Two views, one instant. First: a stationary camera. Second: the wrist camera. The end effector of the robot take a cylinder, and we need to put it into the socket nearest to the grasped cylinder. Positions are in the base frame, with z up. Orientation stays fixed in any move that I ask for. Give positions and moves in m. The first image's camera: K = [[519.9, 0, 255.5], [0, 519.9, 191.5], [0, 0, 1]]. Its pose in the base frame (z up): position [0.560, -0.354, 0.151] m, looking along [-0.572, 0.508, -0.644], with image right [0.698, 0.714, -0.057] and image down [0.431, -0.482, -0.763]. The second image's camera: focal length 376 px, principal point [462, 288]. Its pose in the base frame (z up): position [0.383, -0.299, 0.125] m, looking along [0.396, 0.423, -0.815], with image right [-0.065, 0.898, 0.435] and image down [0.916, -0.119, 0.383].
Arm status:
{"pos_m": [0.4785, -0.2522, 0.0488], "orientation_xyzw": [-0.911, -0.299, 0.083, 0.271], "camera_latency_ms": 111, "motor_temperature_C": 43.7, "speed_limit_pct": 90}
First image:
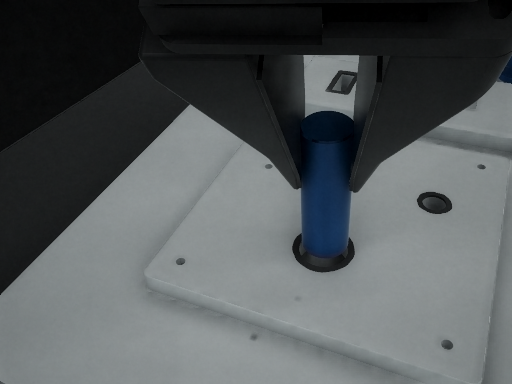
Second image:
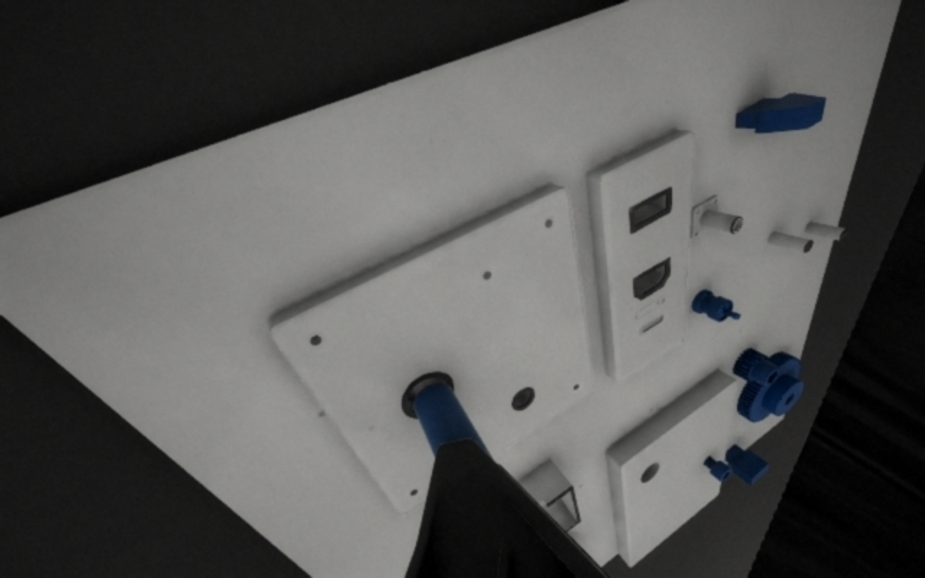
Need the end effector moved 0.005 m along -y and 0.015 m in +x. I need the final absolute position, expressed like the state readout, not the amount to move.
[0.4935, -0.2572, 0.0488]
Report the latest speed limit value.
90%
